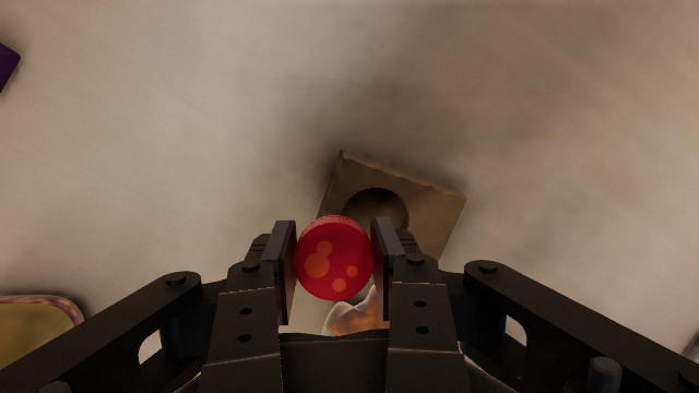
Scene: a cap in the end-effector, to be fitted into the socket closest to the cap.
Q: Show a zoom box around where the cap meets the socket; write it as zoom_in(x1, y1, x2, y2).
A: zoom_in(160, 90, 460, 390)
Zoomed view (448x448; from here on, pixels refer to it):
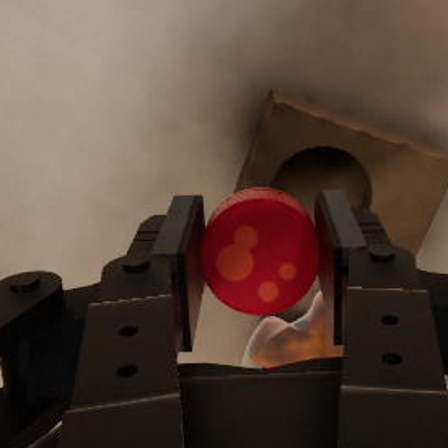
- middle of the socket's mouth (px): (320, 196)
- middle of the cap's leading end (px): (260, 242)
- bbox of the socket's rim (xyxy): [268, 147, 372, 243]
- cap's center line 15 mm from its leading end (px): (261, 257)
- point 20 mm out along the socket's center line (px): (330, 223)
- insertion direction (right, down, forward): [-0.08, -0.32, 0.95]
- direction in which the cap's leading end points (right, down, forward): [-0.05, -0.11, 0.99]
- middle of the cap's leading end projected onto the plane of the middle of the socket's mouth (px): (255, 199)
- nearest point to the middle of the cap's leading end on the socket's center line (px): (336, 239)
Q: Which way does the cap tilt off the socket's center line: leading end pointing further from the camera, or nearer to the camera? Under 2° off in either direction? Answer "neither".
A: further
